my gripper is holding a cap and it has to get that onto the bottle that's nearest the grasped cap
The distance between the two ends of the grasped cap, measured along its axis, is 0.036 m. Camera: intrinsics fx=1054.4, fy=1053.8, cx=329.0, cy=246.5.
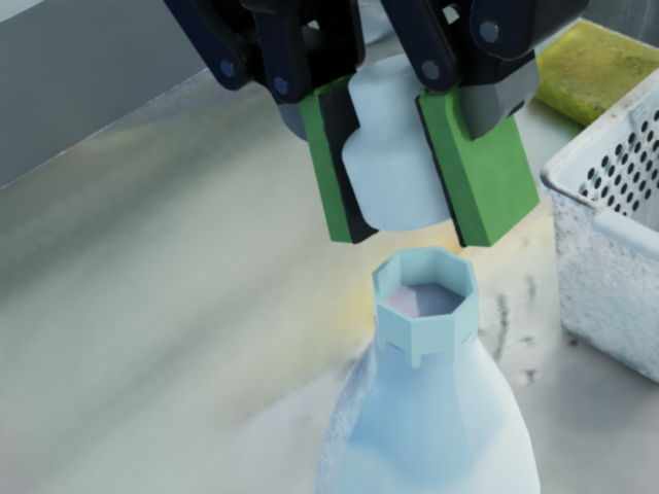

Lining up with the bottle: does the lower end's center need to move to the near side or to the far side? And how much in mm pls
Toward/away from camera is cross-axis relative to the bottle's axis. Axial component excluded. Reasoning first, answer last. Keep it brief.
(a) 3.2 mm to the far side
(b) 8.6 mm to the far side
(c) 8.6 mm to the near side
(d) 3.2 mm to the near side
Lower end at [430, 199], bottle at [425, 282]
Gap along the axis ≈ 26.7 mm
Pushed straight on, it lands at [430, 273]
Its miss has a component of 8.5 px to the far side
Scale that way ≈ 2.66 px/mm
Offset = 8.5 / 2.66 = 3.2 mm
Final answer: d
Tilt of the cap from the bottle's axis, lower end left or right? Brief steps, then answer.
Lower end at [430, 199]
30 mm back along its center line: [391, 91]
If it were straight, that would be at [431, 102]
The difference has a component of 40.2 px left
At about 4.24 px/mm, that's 40.2 / 4.24 = 9.5 mm
Its upper end leans asin(9.5 / 30) = 18° that way, so its lower end points right
Final answer: Right
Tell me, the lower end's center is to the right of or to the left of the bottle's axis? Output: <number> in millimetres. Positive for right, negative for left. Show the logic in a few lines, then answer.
Lower end at [430, 199], bottle at [425, 282]
Gap along the axis ≈ 26.7 mm
Pushed straight on, it lands at [430, 273]
Its miss has a component of 5.5 px right
Scale that way ≈ 3.75 px/mm
Offset = 5.5 / 3.75 = 1.5 mm
Final answer: +1.5
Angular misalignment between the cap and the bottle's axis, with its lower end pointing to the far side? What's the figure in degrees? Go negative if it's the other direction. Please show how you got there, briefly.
If it were straight, the cap would be seen about 49° from end-on
It's seen about 67° from end-on
Its upper end leans 67 - 49 = 18° to the far side, so its lower end points to the near side
Final answer: -18
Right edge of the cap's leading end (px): [497, 178]
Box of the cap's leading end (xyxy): [366, 166, 497, 235]
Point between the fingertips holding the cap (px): [438, 224]
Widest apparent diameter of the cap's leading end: 138 px
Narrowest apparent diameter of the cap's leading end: 54 px
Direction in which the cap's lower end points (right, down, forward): [0.35, 0.85, 0.40]
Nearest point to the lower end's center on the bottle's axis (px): [424, 207]
